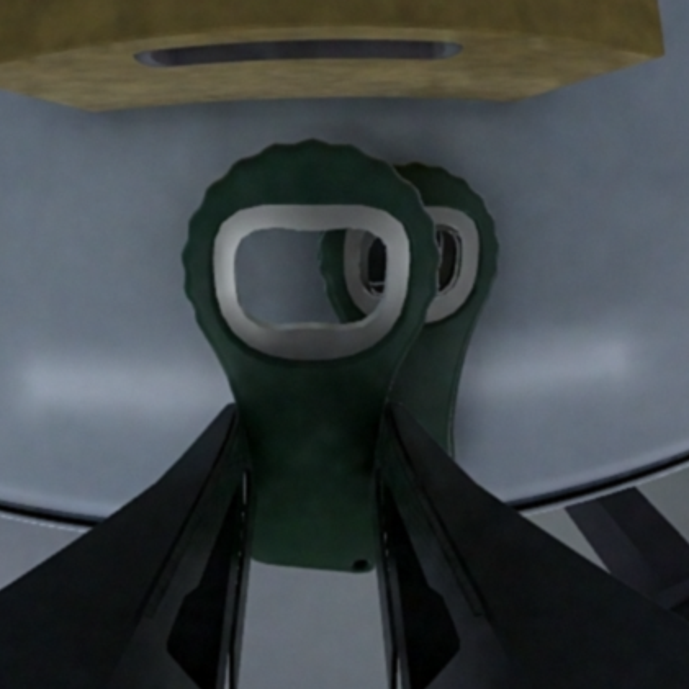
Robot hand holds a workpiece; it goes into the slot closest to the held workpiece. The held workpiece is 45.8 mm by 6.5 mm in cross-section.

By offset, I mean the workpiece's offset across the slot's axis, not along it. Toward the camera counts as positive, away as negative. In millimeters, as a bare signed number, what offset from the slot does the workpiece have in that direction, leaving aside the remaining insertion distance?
3.4

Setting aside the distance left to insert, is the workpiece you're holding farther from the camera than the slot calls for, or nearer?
Nearer

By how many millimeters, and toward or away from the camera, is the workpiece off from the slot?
3.4 mm toward the camera.

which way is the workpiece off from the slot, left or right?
right

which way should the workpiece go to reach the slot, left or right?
left

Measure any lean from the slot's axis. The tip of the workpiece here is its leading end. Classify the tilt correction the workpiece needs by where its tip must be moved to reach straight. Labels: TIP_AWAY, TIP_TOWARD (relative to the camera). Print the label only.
TIP_AWAY
